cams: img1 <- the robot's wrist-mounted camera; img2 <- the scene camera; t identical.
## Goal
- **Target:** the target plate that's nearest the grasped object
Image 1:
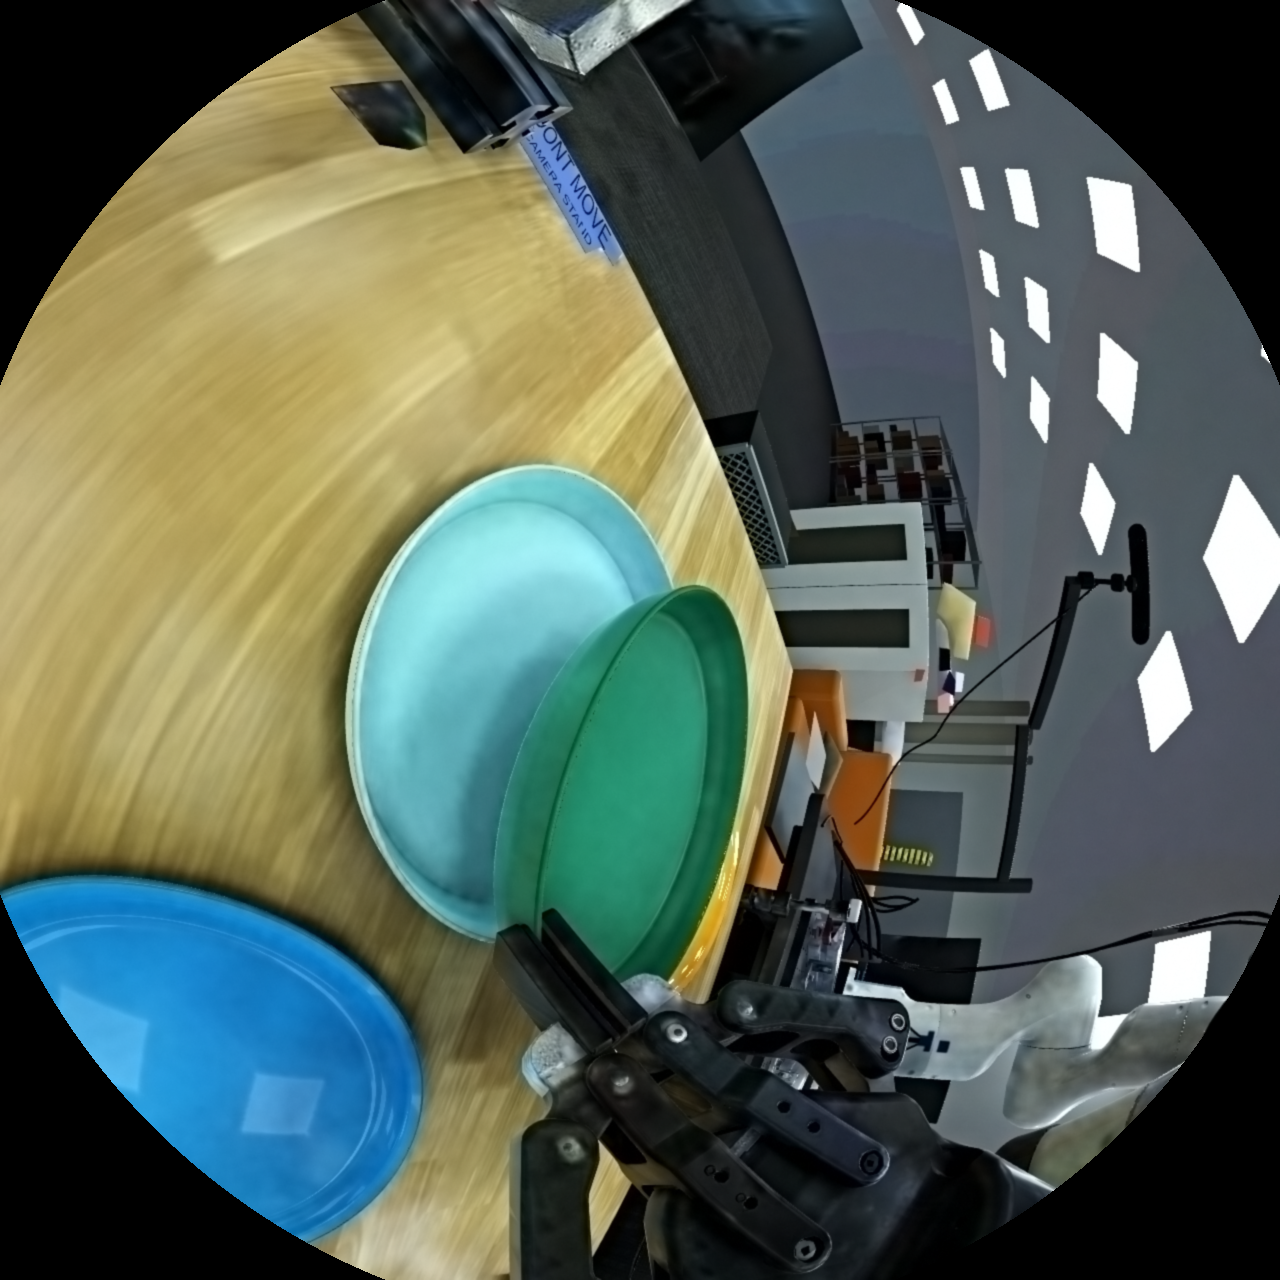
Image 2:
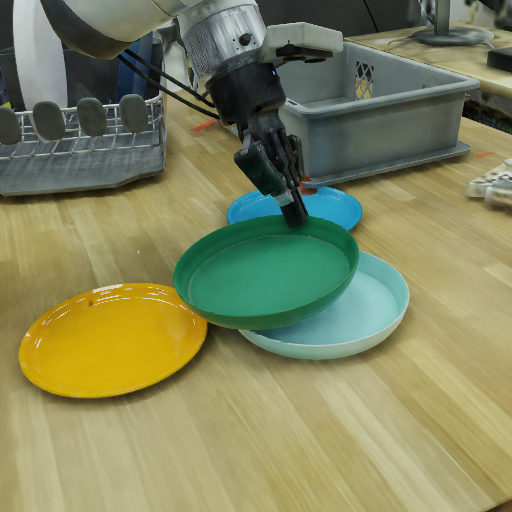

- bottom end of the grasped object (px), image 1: [632, 809]
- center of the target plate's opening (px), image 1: [583, 711]
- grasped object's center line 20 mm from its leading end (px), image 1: [677, 821]
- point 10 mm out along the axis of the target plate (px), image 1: [604, 714]
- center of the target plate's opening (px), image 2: [314, 288]
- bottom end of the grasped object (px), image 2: [268, 278]
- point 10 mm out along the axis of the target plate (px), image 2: [314, 280]
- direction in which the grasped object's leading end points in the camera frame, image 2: [0.16, 0.85, 0.51]
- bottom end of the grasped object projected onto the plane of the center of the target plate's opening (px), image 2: [268, 287]
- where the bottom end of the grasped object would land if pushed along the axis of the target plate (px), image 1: [611, 805]
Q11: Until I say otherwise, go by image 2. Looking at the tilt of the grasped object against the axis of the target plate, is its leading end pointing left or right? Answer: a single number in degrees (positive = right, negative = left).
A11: 6
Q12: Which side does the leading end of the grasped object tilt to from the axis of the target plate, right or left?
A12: right
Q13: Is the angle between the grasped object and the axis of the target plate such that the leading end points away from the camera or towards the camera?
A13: away
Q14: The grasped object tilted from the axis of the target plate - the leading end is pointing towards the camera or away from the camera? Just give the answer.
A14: away
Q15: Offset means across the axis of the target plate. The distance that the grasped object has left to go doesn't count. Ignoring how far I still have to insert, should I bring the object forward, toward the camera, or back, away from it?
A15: I should bring it forward.
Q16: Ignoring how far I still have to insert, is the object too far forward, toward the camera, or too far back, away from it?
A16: It's too far back.
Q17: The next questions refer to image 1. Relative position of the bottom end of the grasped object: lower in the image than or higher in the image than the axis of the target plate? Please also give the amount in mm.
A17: lower, 35 mm
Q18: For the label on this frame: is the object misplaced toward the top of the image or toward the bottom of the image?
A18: Bottom
